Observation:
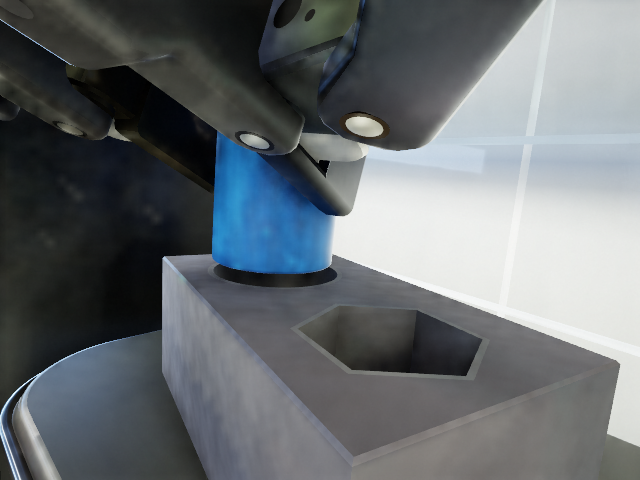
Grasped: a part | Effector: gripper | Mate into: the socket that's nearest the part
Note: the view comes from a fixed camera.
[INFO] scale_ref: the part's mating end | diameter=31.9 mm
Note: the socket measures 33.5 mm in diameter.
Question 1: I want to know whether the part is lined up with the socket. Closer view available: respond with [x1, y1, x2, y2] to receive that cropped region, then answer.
[110, 100, 370, 360]
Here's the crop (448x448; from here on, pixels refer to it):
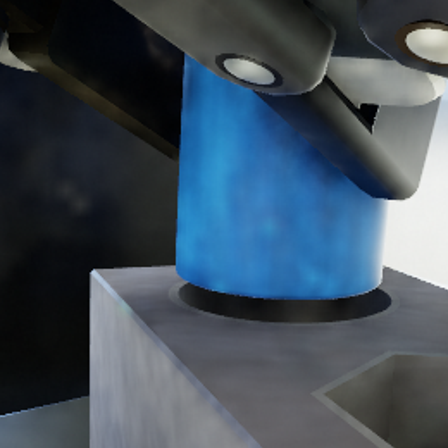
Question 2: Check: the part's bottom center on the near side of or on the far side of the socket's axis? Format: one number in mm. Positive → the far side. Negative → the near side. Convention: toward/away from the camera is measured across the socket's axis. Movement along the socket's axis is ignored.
-1.7
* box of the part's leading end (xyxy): [175, 256, 380, 301]
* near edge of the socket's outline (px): (285, 323)
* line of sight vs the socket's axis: 76°
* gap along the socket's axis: 3.2 mm
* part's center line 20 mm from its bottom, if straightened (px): (286, 146)
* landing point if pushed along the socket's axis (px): (279, 296)
